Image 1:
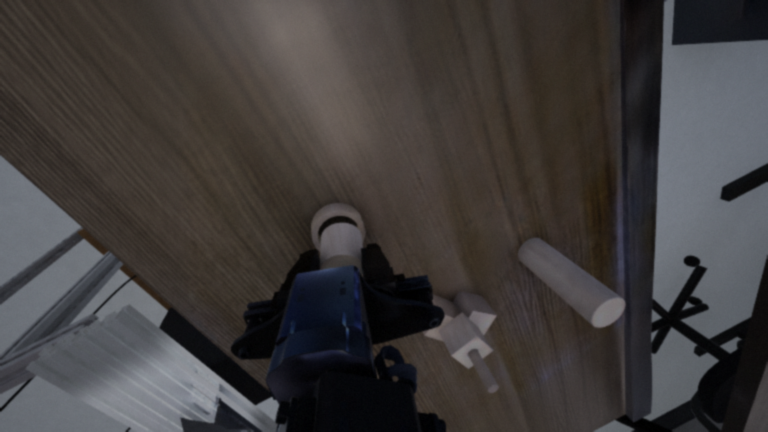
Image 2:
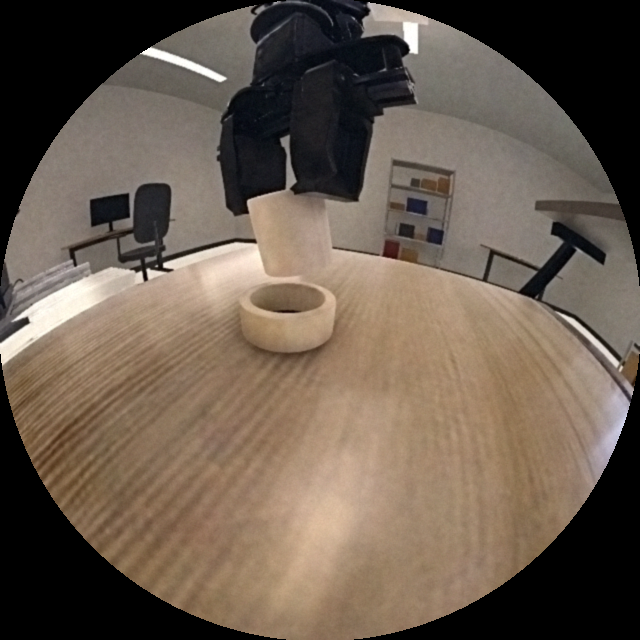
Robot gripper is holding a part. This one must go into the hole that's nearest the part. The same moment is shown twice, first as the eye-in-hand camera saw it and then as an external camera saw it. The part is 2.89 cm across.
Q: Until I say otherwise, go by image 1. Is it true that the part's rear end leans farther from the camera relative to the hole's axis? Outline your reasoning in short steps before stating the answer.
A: Leading end at [341, 237]
20 mm back along its center line: [342, 258]
If it were straight, that would be at [345, 252]
The difference has a component of 5.4 px farther from the camera
At about 1.26 px/mm, that's 5.4 / 1.26 = 4.3 mm
Its rear end leans asin(4.3 / 20) = 12° that way, so its leading end points closer to the camera
=> yes
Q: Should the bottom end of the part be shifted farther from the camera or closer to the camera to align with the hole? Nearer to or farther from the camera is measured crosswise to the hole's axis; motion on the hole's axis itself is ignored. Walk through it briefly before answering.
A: Image 1: leading end at [341, 237], hole at [339, 235]
Image 2: leading end at [298, 263], hole at [287, 295]
Let g be the gap along the axis, d the offset away from image 1's camera, and s the offset to the right in image 1
s ≈ 1.2 mm
In image 1 it looks 2.2 mm out along the axis: 0.49 g + 0.87 d = 2.2
In image 2 it looks 13.5 mm out along the axis: 0.93 g - 0.28 d - 0.26 s = 13.5
Solving: g = 13.3 mm, d = -5.0 mm
=> farther
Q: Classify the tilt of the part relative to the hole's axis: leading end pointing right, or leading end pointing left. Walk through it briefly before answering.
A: Leading end at [341, 237]
20 mm back along its center line: [342, 258]
If it were straight, that would be at [345, 252]
The difference has a component of 4.1 px left
At about 1.52 px/mm, that's 4.1 / 1.52 = 2.7 mm
Its rear end leans asin(2.7 / 20) = 8° that way, so its leading end points right
=> right
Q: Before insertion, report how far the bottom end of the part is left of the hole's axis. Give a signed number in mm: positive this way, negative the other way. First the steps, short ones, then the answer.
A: Leading end at [341, 237], hole at [339, 235]
Gap along the axis ≈ 13.4 mm
Pushed straight in, it lands at [339, 229]
Its miss has a component of 1.7 px right
Scale that way ≈ 1.33 px/mm
Offset = 1.7 / 1.33 = 1.3 mm
=> -1.3
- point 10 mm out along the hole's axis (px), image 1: [340, 241]
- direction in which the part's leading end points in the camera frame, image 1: [-0.13, -0.63, 0.77]
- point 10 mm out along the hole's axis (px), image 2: [288, 272]
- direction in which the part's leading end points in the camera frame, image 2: [0.16, 0.82, 0.55]
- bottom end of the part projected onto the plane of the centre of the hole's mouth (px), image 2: [297, 293]
